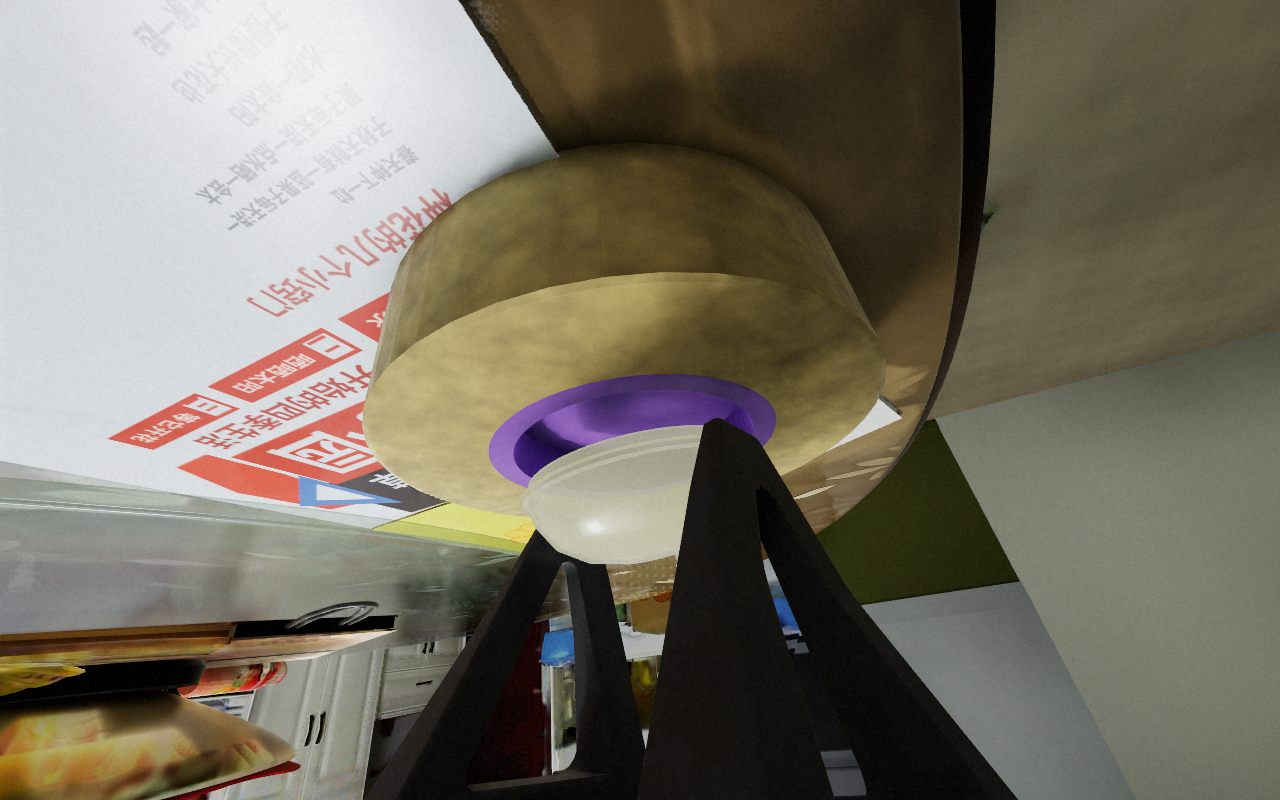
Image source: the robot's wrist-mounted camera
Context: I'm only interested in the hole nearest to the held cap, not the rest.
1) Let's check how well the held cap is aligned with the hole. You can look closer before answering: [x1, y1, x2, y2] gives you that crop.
[310, 170, 760, 620]
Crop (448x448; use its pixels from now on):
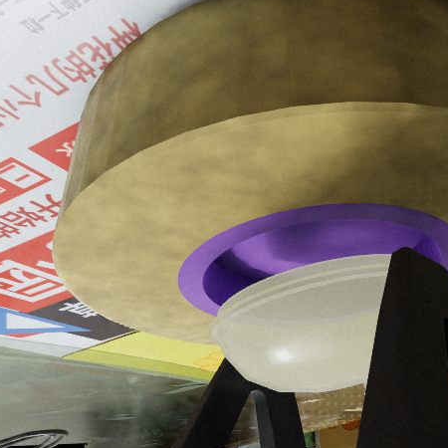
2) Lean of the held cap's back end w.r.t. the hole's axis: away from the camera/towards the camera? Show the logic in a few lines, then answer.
Leading end at [327, 300]
20 mm back along its center line: [345, 381]
If it were straight, that would be at [337, 382]
The difference has a component of 1.2 px away from the camera
At about 0.81 px/mm, that's 1.2 / 0.81 = 1.5 mm
Its back end leans asin(1.5 / 20) = 4° that way, so its leading end points towards the camera
So: Away
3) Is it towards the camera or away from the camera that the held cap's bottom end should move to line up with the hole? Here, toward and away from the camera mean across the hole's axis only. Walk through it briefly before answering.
Leading end at [327, 300], hole at [324, 280]
Gap along the axis ≈ 7.4 mm
Pushed straight in, it lands at [323, 273]
Its miss has a component of 7.3 px towards the camera
Scale that way ≈ 1.51 px/mm
Offset = 7.3 / 1.51 = 4.8 mm
So: Away
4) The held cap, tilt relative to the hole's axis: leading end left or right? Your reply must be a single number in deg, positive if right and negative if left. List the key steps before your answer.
Leading end at [327, 300]
20 mm back along its center line: [345, 381]
If it were straight, that would be at [337, 382]
The difference has a component of 7.8 px right
At about 4.33 px/mm, that's 7.8 / 4.33 = 1.8 mm
Its back end leans asin(1.8 / 20) = 5° that way, so its leading end points left
So: -5
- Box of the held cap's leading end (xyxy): [217, 253, 431, 332]
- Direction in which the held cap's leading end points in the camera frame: [-0.21, -0.88, 0.43]
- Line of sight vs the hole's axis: 67°
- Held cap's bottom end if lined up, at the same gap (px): [327, 306]
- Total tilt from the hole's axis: 7°
